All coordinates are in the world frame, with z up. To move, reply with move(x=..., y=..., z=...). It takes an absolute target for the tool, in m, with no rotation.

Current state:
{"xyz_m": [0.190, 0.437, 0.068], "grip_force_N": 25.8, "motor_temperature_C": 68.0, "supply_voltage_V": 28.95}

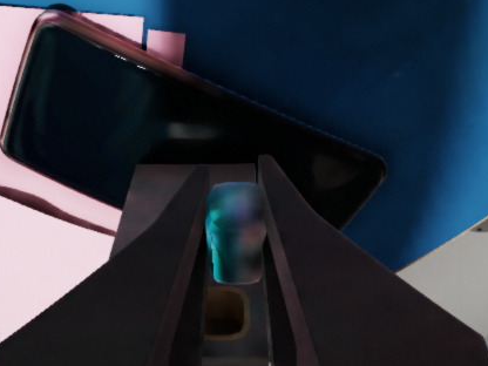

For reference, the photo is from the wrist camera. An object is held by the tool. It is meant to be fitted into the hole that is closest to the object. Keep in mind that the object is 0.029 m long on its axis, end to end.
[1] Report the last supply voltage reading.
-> 28.95 V

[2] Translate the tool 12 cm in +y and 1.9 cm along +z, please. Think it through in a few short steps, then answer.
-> Now at [0.190, 0.437, 0.068]
Move by [0.000, 0.120, 0.019]
x: 0.190 + 0.000 = 0.190
y: 0.437 + 0.120 = 0.557
z: 0.068 + 0.019 = 0.087
So: move(x=0.190, y=0.557, z=0.087)
